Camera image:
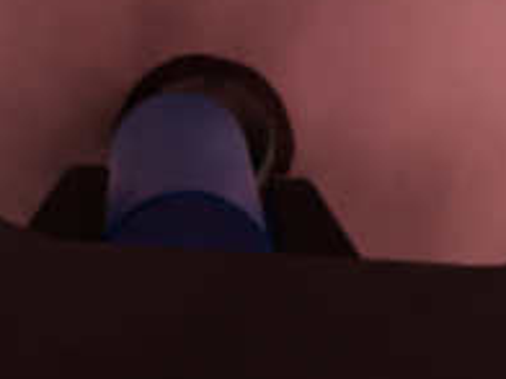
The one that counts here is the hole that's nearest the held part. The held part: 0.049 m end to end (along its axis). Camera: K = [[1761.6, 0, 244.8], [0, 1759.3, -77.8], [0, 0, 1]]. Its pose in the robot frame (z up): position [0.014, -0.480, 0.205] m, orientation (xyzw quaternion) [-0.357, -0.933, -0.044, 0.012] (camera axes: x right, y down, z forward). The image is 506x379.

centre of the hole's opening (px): [204, 146]
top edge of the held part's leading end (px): [178, 88]
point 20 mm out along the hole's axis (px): [209, 182]
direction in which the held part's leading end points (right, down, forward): [-0.05, -0.09, 1.00]
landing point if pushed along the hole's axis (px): [178, 146]
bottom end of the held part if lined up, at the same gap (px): [205, 156]
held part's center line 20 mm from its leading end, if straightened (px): [181, 195]
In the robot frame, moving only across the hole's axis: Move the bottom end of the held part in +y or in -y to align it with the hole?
+y
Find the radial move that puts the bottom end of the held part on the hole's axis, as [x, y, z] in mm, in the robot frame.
[-2.3, 2.1, 0.0]
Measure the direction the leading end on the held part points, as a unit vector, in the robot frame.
[-0.01, -0.01, -1.00]
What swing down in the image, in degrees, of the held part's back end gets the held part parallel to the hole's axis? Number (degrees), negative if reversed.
-1
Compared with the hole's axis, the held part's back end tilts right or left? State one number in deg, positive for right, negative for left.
0
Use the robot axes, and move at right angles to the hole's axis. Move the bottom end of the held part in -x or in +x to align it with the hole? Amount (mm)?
2.3 mm -x
